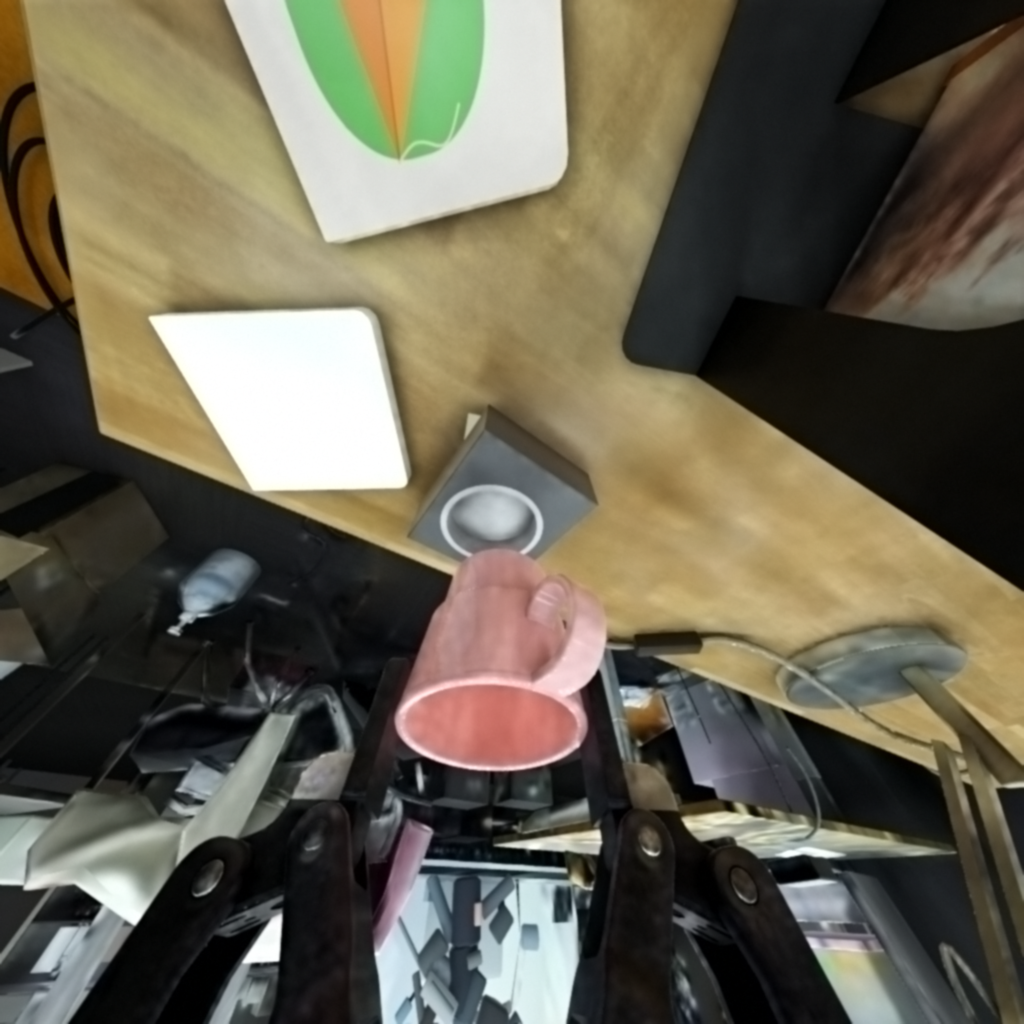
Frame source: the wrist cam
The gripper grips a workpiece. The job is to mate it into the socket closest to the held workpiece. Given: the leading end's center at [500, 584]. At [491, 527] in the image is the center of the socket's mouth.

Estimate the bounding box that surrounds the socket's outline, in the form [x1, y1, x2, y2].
[446, 490, 536, 558]

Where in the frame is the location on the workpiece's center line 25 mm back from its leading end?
[497, 626]

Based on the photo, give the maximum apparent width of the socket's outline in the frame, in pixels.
91

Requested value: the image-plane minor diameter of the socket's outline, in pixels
68

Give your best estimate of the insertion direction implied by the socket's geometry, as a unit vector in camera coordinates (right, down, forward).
[0.01, -0.63, 0.78]

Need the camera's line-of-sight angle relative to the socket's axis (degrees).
42

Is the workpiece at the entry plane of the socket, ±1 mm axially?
no

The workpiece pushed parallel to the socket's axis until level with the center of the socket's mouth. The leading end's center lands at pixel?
[502, 536]

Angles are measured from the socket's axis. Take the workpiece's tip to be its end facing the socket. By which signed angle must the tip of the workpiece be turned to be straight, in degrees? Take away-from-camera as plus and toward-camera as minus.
-6°

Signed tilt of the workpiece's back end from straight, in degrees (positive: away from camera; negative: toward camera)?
-6°

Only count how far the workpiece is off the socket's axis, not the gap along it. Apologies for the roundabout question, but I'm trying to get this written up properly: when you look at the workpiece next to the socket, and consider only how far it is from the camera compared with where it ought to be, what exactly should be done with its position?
Move it closer to the camera

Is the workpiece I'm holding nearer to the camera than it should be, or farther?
It's farther than it should be.
